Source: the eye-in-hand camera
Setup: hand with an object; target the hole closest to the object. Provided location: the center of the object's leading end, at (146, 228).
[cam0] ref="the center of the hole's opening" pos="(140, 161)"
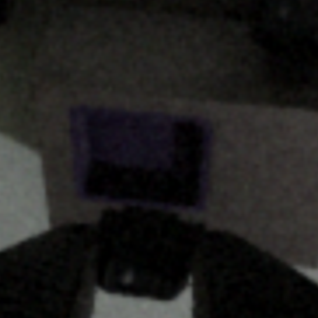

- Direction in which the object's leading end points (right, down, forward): [0.03, -0.77, 0.64]
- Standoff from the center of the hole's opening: 22.3 mm
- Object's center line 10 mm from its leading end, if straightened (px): (138, 273)
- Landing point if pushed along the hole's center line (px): (162, 137)
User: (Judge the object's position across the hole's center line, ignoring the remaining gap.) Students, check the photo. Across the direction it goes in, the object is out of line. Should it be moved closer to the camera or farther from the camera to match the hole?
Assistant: Farther
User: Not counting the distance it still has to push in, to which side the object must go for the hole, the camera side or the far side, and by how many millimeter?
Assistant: To the far side, 7.8 mm.
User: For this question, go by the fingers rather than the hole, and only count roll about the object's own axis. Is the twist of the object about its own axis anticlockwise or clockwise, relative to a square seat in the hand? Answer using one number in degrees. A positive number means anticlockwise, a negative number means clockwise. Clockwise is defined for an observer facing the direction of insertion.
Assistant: -9
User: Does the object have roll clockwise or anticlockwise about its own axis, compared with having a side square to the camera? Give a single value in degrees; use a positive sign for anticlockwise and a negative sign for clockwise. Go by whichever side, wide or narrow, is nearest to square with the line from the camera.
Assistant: -9
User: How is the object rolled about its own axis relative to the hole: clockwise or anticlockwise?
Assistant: Clockwise
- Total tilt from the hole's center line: 7°
